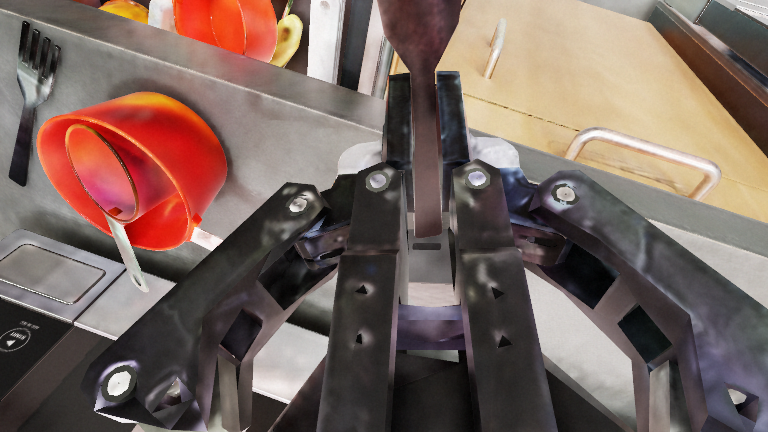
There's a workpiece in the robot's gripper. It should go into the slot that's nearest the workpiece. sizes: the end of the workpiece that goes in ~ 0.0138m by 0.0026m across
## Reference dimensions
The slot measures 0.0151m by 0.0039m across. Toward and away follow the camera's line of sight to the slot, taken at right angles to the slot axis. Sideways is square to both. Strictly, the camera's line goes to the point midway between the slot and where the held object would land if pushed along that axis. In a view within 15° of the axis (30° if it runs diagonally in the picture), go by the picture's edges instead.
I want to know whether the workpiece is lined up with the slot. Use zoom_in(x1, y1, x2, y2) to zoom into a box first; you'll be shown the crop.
zoom_in(380, 160, 480, 260)
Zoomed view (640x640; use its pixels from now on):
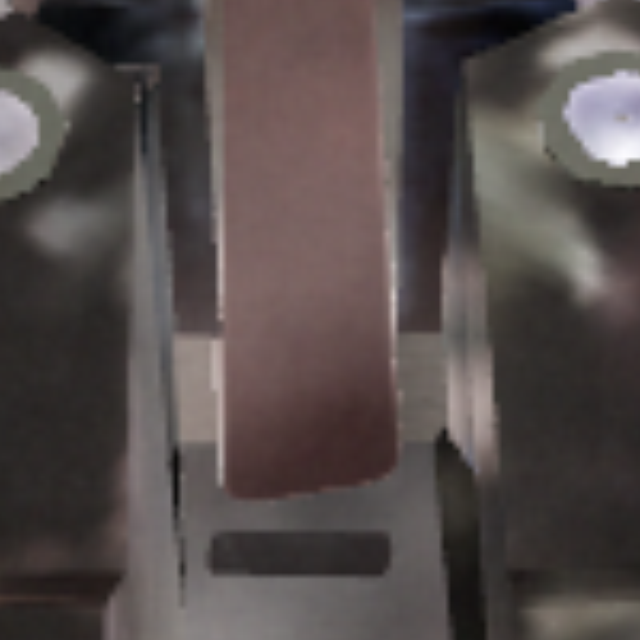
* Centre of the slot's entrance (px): (298, 553)
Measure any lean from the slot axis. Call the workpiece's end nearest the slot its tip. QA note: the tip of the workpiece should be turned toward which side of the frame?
Right
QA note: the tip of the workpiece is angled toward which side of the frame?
Left
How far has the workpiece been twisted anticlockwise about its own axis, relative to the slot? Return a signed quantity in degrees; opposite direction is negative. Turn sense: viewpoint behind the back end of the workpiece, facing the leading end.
16
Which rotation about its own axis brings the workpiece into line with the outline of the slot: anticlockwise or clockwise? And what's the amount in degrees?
16 degrees clockwise
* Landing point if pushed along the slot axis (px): (340, 546)
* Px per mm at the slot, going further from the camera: 11.0
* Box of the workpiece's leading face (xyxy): [225, 456, 396, 511]
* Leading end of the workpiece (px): (310, 483)
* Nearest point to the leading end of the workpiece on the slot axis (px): (266, 491)
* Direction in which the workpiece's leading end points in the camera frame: [0.11, 0.53, 0.84]
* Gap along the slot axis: 11 mm
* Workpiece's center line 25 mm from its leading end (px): (303, 305)
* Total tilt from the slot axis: 12 degrees
